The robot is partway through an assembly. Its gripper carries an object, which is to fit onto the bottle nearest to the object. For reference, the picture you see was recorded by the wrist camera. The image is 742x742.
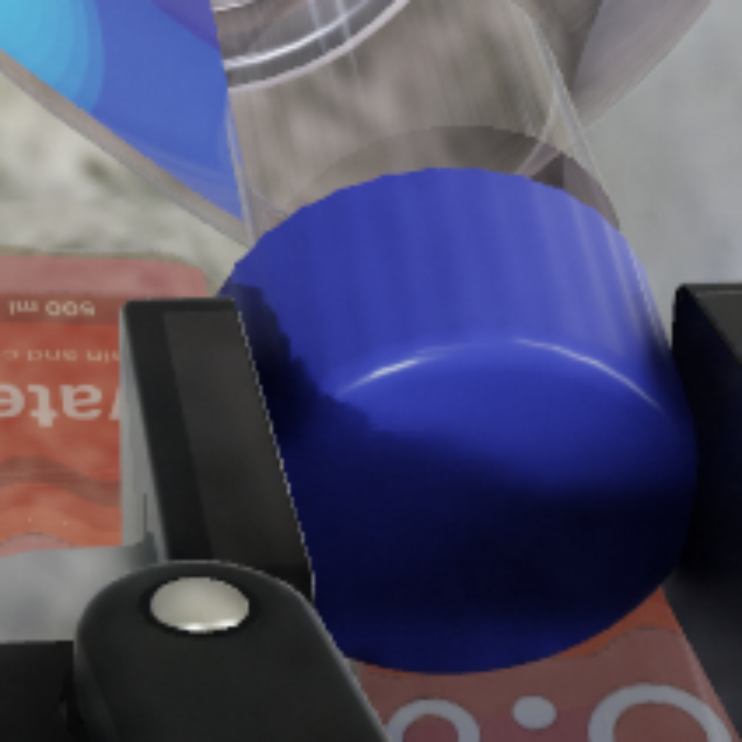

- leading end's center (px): (426, 346)
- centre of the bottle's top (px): (439, 274)
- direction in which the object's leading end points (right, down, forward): [0.00, -0.55, 0.84]
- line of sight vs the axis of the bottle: 40 degrees
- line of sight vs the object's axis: 43 degrees
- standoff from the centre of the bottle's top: 7 mm
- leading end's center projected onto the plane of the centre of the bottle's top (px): (410, 286)

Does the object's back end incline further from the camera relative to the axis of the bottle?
yes

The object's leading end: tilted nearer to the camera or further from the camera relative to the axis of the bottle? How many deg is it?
2 degrees nearer
